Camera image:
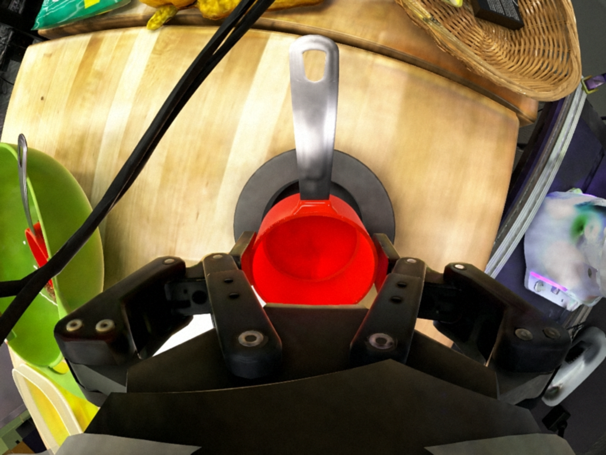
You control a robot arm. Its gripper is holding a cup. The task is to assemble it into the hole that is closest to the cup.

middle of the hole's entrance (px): (312, 230)
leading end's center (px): (311, 240)
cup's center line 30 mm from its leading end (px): (313, 270)
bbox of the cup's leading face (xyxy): [259, 190, 362, 282]
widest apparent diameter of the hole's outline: 105 px
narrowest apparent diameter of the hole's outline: 103 px
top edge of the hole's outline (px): (312, 176)
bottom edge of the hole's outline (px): (312, 281)
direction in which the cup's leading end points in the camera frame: [-0.01, -0.43, 0.90]
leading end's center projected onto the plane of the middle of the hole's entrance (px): (312, 237)

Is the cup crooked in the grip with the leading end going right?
no

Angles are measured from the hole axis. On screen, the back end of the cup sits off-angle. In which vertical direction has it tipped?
Down

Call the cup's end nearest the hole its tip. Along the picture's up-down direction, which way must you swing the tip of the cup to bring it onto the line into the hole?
Downward

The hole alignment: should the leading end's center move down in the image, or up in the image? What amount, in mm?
up, 4.3 mm

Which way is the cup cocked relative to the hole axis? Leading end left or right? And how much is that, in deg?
left, 7 deg

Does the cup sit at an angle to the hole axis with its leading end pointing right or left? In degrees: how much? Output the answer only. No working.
left, 7 deg
